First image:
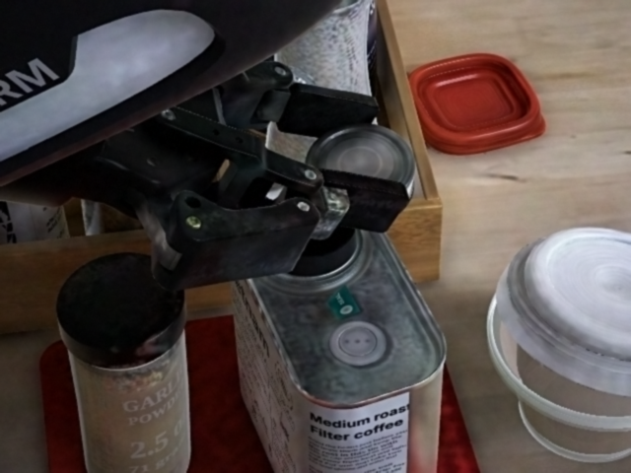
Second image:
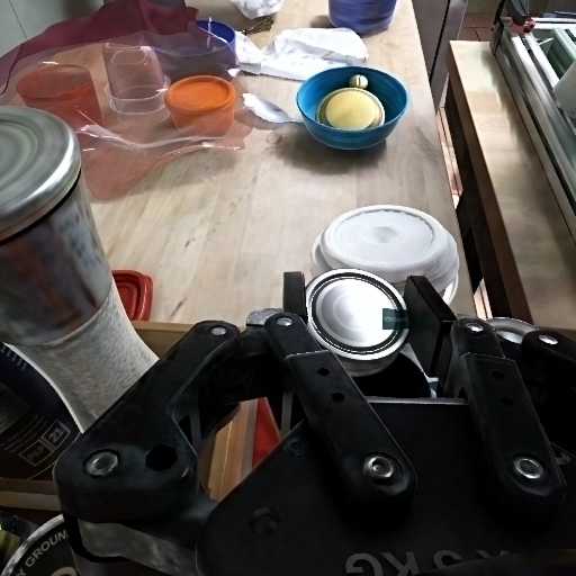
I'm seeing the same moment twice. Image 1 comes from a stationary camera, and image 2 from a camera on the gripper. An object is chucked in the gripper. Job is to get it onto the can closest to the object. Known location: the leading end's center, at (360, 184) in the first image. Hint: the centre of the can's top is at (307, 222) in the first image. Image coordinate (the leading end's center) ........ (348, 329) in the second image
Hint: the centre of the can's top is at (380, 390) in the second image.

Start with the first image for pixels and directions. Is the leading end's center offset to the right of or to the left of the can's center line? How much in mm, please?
21.0 mm right
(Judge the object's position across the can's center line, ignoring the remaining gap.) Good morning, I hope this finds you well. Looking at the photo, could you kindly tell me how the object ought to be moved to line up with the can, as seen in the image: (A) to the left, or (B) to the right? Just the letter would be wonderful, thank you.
A
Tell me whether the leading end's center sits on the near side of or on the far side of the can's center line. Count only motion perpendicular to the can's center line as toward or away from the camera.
far side
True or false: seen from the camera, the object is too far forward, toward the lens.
False
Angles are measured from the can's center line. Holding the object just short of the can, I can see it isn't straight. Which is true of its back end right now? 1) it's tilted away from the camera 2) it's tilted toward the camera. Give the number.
2
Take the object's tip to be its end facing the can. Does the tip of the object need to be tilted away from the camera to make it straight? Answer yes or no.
no
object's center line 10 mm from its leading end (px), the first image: (359, 168)
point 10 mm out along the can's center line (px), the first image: (307, 204)
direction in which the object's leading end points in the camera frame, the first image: [0.03, 0.60, 0.80]
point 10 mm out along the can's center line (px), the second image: (384, 377)
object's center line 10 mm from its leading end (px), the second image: (354, 315)
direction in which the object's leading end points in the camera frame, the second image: [-0.10, 0.60, 0.80]
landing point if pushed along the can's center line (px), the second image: (347, 337)
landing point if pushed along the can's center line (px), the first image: (360, 195)
